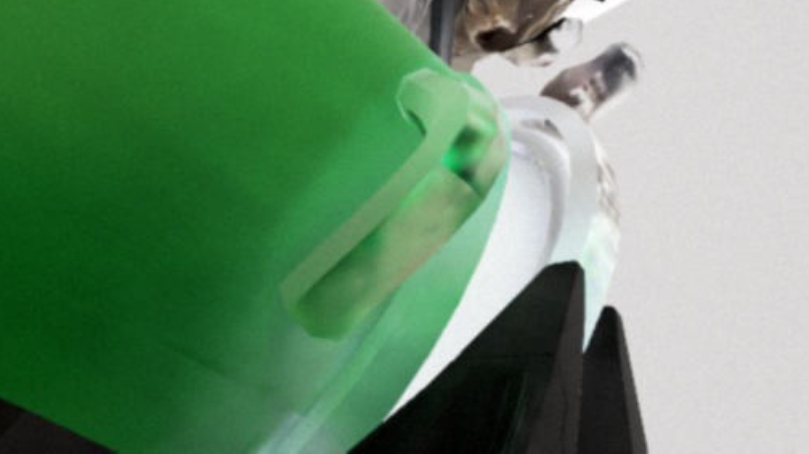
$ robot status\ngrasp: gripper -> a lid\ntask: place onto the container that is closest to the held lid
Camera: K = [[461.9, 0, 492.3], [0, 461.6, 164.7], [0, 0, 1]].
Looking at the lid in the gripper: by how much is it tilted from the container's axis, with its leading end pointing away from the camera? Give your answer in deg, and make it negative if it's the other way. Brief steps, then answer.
Leading end at (369,261)
10 mm back along its center line: (384,275)
If it were straight, that would be at (386,273)
The difference has a component of 0.3 px away from the camera
At about 0.97 px/mm, that's 0.3 / 0.97 = 0.3 mm
Its back end leans asin(0.3 / 10) = 2° that way, so its leading end points toward the camera
Answer: -2
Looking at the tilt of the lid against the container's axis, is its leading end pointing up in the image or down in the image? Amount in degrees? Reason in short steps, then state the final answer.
Leading end at (369,261)
10 mm back along its center line: (384,275)
If it were straight, that would be at (386,273)
The difference has a component of 2.4 px down in the image
At about 2.39 px/mm, that's 2.4 / 2.39 = 1.0 mm
Its back end leans asin(1.0 / 10) = 6° that way, so its leading end points up in the image
Answer: 6° up
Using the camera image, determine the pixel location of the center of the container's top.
(324,266)
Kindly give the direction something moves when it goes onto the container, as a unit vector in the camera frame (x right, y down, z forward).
[-0.64, -0.62, -0.45]
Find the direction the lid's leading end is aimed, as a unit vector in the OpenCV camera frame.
[-0.57, -0.70, -0.44]
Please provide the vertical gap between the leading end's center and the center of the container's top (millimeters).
14.3
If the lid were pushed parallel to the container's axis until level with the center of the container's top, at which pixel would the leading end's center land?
(342,243)
